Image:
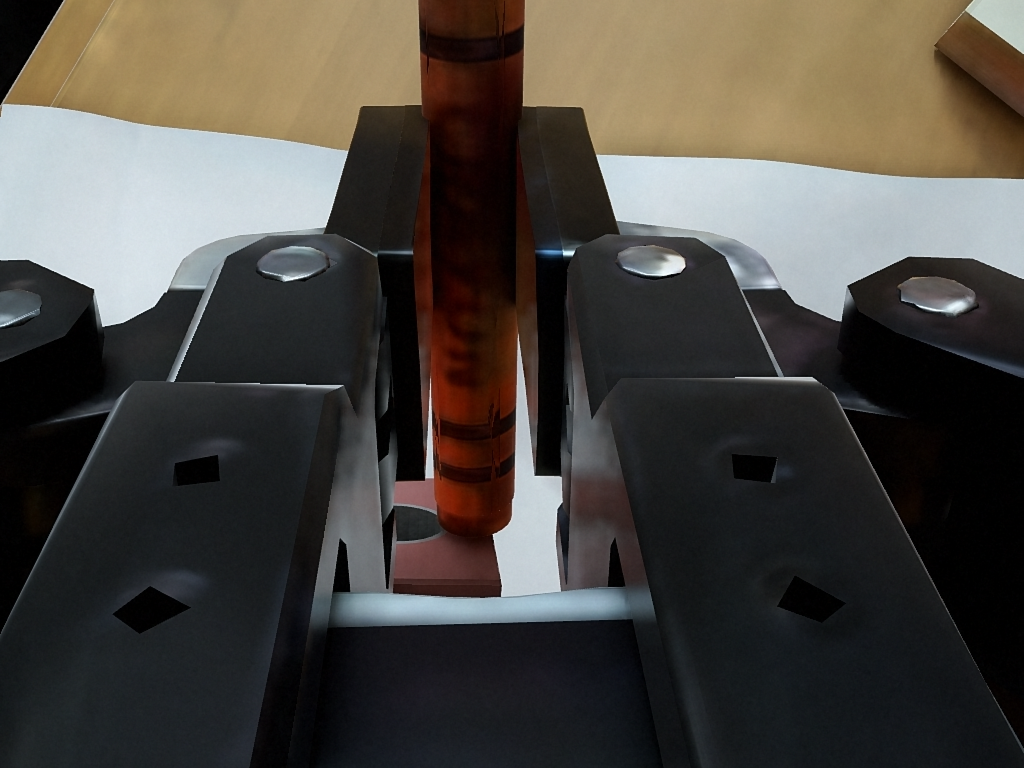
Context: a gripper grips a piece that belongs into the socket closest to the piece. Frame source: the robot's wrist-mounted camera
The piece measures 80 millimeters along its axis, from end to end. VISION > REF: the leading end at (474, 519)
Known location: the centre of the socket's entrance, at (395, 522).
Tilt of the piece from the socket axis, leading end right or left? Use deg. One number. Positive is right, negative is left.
+4

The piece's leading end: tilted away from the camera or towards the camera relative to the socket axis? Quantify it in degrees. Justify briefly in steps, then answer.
If it were straight, the piece would be seen about 64° from end-on
It's seen about 48° from end-on
Its rear end leans 64 - 48 = 16° towards the camera, so its leading end points away from the camera
Final answer: Away, 16 degrees

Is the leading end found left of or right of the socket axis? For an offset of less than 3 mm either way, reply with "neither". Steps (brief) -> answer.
Leading end at (474, 519), socket at (395, 522)
Gap along the axis ≈ 1.0 mm
Pushed straight in, it lands at (474, 526)
Its miss has a component of 78.4 px right
Scale that way ≈ 7.86 px/mm
Offset = 78.4 / 7.86 = 10.0 mm
Final answer: Right

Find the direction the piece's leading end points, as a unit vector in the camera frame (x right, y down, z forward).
[-0.01, 0.81, 0.58]

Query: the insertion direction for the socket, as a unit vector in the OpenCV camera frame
[-0.07, 0.95, 0.32]

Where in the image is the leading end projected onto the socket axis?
(396, 515)
